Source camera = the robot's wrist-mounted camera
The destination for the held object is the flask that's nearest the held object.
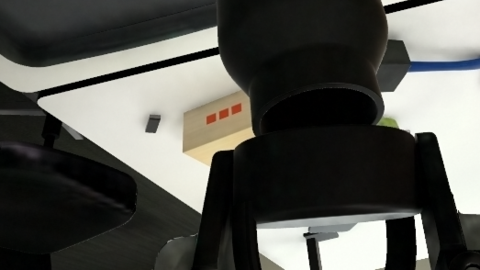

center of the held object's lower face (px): [324, 146]
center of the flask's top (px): [319, 121]
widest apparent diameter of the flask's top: 134 px
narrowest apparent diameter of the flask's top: 65 px
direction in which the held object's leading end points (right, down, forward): [-0.07, -0.93, 0.37]
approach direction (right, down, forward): [-0.17, -0.80, 0.57]
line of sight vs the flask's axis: 61 degrees
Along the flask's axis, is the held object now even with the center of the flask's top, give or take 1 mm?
no
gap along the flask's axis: 18.0 mm
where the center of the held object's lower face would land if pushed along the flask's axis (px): [316, 101]
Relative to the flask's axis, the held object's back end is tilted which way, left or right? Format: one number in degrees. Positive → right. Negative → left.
-6
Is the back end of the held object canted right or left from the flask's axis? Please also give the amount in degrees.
left, 6 degrees
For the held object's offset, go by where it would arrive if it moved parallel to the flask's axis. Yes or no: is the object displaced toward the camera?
Yes
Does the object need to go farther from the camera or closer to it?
Farther from the camera, by 15.1 mm.
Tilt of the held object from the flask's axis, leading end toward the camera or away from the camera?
toward
